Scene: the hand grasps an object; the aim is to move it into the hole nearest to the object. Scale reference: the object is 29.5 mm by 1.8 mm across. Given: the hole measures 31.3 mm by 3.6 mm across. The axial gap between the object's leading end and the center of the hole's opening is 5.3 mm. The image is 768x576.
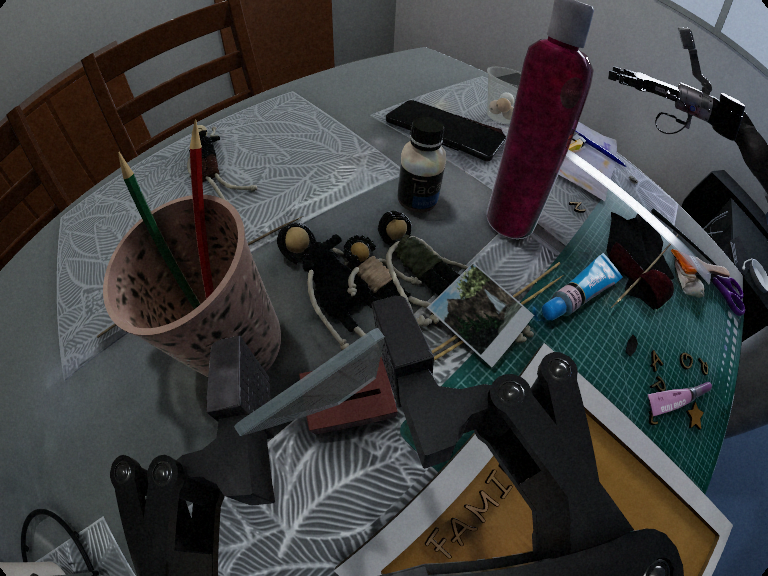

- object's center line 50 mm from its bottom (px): (351, 390)

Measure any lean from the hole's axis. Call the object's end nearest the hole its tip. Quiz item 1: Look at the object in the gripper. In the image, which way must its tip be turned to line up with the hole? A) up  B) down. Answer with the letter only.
B

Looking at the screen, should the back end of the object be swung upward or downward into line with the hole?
upward

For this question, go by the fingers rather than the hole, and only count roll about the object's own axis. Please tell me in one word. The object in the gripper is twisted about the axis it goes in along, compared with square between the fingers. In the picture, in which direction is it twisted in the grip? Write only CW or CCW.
CCW
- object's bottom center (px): (356, 390)
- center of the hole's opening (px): (357, 395)

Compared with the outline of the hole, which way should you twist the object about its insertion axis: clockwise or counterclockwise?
Twist it clockwise.

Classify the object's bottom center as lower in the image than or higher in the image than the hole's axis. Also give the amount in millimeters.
higher, 2.4 mm
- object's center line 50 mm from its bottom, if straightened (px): (352, 368)
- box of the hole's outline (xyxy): [333, 388, 381, 403]
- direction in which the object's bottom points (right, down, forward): [-0.03, 0.31, 0.95]
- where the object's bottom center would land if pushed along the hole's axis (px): (357, 392)
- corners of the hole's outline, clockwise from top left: (333, 398), (379, 388), (381, 393), (335, 403)
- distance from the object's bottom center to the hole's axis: 2.4 mm
